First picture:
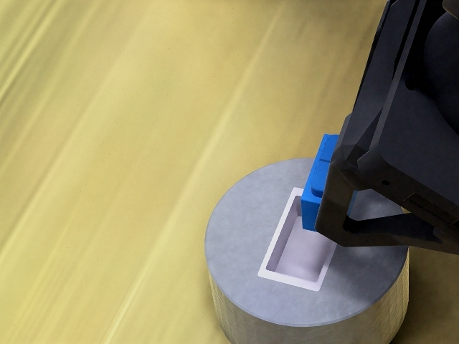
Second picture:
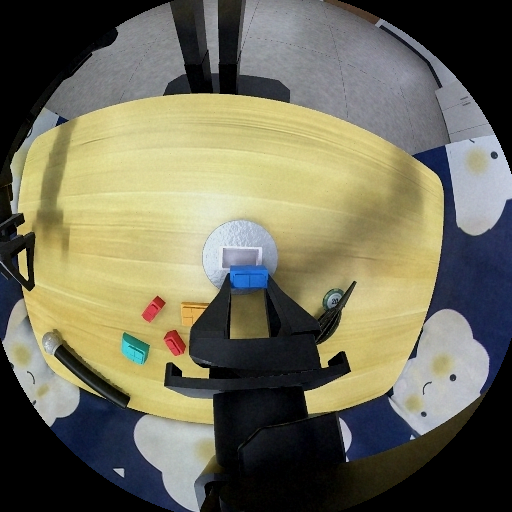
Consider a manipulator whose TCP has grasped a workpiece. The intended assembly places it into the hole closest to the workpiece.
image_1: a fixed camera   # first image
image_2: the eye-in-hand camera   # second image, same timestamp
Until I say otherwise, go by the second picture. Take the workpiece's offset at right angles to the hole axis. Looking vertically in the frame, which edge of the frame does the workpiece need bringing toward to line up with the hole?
The top edge
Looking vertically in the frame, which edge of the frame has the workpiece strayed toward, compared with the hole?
The bottom edge
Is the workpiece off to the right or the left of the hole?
It's off to the right.
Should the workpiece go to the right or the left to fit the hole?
It should go to the left.
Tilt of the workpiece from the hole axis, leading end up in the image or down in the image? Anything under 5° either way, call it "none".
none
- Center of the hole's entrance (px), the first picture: x=305, y=238
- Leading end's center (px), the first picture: x=333, y=200
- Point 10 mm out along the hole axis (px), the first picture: x=304, y=223
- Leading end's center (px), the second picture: x=247, y=273
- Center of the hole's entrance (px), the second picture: x=240, y=258
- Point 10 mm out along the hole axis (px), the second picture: x=240, y=260
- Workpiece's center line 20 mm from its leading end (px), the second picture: x=249, y=279
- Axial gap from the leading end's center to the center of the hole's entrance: 21.3 mm
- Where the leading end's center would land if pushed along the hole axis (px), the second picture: x=245, y=268
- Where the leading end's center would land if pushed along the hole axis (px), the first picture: x=335, y=232
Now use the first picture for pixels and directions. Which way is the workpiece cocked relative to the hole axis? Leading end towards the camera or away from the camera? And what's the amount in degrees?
Away, 1°
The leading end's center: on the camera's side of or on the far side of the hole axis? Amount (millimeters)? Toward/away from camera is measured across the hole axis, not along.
Far side, 1.8 mm
